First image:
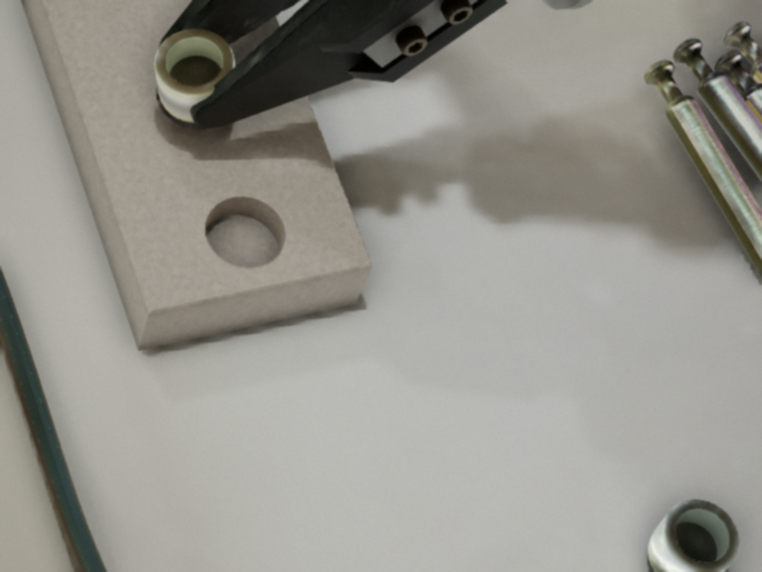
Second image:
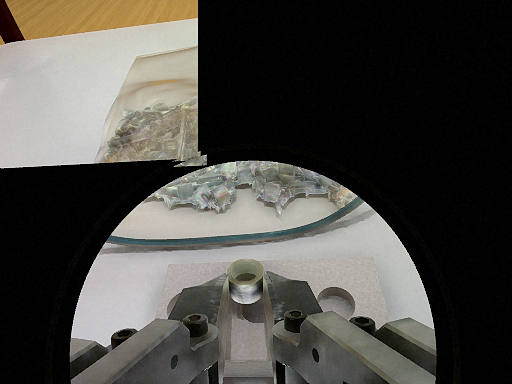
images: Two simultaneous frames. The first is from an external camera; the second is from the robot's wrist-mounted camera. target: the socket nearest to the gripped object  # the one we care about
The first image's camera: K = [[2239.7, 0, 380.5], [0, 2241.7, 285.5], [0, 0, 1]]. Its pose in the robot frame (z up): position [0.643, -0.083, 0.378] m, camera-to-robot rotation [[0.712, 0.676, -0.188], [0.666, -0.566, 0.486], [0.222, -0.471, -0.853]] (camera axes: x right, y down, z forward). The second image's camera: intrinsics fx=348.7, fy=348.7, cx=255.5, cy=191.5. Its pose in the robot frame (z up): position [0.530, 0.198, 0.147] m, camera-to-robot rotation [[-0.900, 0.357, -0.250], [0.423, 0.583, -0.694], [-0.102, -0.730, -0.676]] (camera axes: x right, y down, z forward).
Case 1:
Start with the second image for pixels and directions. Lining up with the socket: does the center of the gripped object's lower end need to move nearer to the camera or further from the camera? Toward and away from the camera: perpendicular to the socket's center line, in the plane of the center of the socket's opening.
Nearer

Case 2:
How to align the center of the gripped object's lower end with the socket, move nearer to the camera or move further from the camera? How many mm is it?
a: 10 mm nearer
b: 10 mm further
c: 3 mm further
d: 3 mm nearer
d

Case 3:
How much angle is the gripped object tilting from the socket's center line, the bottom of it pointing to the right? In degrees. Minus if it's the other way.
-4

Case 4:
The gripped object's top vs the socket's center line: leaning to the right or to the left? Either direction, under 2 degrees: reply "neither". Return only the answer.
Right

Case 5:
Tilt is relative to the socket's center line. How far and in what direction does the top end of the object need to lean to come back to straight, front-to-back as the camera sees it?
11° toward the camera

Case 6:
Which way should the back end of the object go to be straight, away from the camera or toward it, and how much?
Toward the camera, 11 degrees.
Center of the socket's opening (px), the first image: [195, 95]
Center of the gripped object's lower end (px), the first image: [197, 94]
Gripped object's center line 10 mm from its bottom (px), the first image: [194, 65]
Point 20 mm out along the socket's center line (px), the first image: [211, 36]
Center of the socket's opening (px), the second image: [258, 305]
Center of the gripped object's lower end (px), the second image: [247, 292]
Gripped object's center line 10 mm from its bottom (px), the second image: [245, 274]
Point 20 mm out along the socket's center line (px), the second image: [253, 278]
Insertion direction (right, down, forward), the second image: [0.10, 0.73, 0.68]
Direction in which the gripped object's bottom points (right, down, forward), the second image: [0.06, 0.85, 0.52]
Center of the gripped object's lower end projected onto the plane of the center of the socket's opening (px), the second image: [249, 301]
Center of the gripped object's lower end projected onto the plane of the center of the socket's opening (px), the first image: [191, 114]

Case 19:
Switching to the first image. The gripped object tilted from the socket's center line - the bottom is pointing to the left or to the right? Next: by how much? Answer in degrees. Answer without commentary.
Right, 11 degrees

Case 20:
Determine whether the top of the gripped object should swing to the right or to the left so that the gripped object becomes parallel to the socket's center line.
Right
